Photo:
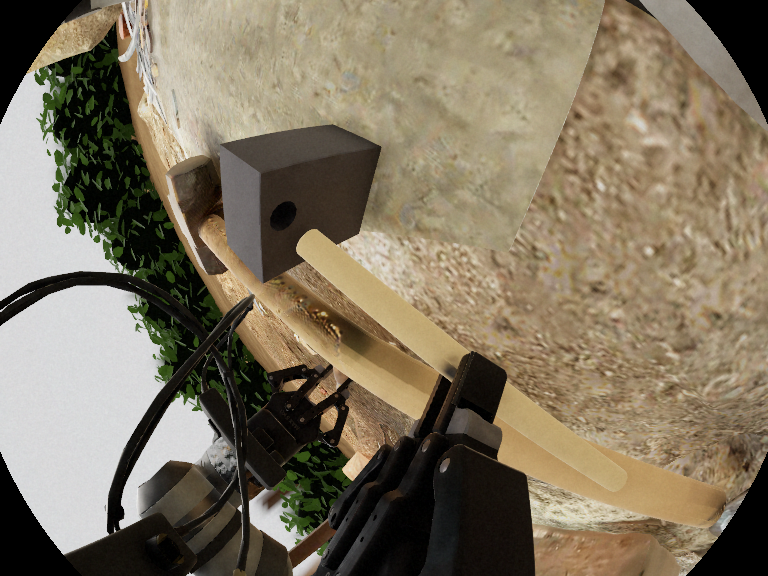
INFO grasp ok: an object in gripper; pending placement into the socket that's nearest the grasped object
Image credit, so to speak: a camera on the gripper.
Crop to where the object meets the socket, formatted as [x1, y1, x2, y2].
[200, 140, 370, 310]
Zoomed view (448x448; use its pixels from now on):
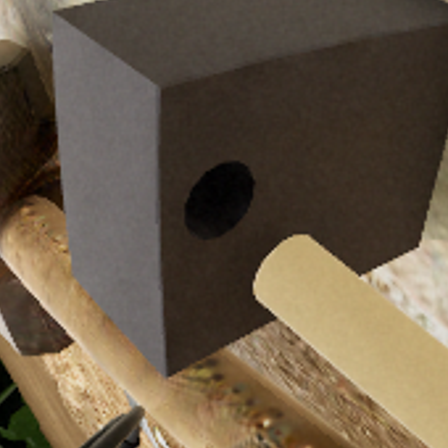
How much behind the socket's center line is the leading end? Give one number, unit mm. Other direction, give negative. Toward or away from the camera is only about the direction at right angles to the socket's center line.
7
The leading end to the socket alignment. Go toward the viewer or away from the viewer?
Toward
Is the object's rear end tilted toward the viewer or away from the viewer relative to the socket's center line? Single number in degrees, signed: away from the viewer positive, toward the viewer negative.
13
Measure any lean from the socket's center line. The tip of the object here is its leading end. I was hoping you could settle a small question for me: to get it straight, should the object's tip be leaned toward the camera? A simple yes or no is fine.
No
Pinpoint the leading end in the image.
[276, 262]
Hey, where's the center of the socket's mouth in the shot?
[220, 201]
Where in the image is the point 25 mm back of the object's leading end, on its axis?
[386, 350]
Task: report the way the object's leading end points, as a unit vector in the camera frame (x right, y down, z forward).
[-0.78, -0.62, 0.07]
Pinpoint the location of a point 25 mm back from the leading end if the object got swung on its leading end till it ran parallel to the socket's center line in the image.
[376, 344]
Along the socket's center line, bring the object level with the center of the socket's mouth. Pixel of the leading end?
[231, 225]
